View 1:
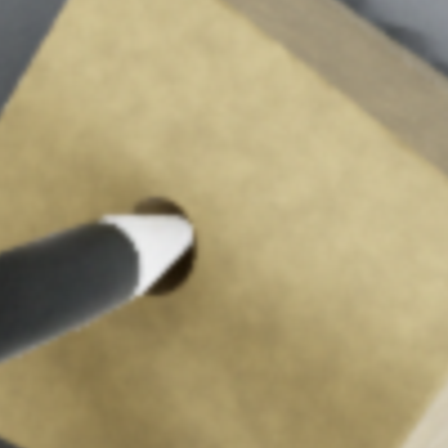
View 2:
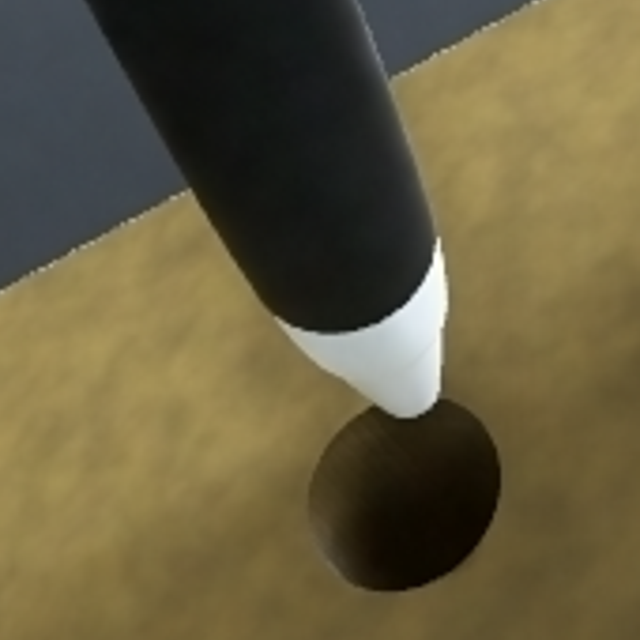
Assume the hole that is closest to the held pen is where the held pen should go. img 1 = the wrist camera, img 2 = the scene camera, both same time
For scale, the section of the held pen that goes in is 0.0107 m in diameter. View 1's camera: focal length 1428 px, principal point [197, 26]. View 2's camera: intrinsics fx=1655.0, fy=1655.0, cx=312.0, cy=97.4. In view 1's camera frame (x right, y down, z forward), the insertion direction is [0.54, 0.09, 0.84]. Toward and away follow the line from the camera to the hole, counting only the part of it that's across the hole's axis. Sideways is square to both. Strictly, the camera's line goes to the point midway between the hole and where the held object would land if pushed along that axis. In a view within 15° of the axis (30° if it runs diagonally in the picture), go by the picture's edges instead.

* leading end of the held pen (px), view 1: [180, 231]
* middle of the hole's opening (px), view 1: [155, 245]
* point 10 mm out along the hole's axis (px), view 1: [110, 248]
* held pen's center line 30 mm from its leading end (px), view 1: [47, 287]
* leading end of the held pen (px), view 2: [408, 390]
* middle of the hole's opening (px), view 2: [401, 489]
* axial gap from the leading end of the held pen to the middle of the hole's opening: 2 mm
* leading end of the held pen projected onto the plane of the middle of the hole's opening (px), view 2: [421, 405]
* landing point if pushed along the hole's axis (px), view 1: [189, 231]
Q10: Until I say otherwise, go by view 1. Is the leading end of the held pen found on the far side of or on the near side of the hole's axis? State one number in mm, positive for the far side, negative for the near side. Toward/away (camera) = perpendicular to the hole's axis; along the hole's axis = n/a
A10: -5
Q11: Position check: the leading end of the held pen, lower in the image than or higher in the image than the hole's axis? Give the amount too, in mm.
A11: higher, 2 mm
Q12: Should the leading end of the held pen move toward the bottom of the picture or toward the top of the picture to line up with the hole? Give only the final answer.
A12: down
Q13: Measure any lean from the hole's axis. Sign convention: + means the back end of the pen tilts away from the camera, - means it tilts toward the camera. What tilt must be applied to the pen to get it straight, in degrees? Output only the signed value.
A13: +3
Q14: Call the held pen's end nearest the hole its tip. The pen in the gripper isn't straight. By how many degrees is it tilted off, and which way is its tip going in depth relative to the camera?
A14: 3°, tip away from the camera
